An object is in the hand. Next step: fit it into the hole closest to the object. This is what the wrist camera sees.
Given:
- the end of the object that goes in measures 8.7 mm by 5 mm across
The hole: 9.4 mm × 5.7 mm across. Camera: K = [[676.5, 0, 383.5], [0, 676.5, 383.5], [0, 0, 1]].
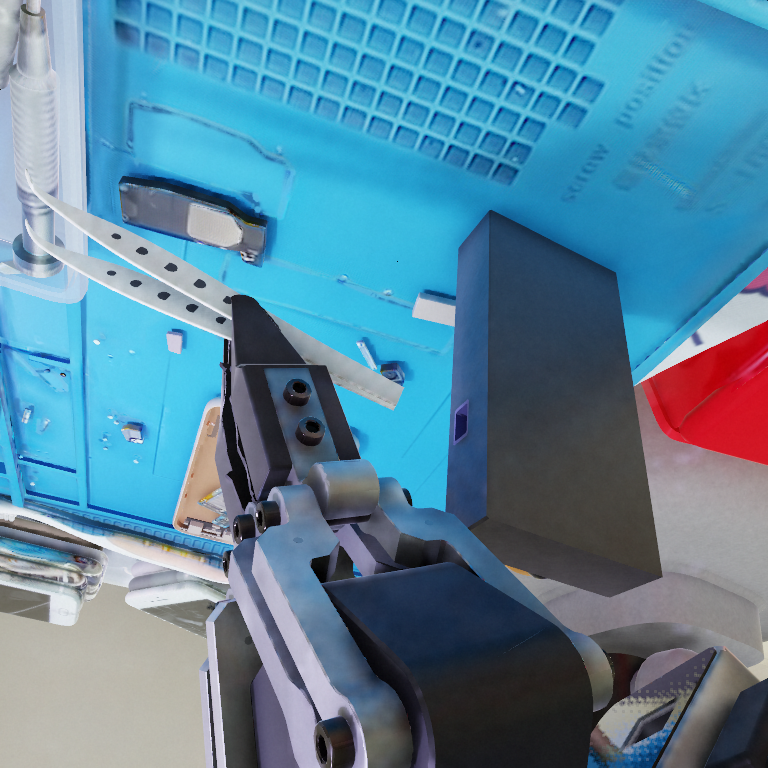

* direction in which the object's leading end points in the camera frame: [0.89, 0.45, 0.02]
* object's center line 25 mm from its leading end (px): (311, 355)
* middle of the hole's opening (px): (461, 422)
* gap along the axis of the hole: 19 mm
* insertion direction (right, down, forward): [0.89, 0.34, 0.31]
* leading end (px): (398, 398)
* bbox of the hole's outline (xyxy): [454, 402, 467, 441]
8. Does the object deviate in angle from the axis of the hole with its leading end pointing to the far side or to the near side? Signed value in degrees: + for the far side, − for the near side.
-17
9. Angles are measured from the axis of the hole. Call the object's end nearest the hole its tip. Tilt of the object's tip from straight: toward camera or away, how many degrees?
Toward, 17°
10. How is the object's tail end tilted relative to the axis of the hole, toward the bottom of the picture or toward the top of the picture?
up
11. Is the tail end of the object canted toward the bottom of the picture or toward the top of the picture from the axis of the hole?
up
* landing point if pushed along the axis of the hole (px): (461, 422)
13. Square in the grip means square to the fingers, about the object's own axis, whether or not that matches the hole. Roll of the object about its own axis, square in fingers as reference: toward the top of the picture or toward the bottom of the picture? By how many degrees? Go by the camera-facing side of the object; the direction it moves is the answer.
1° up
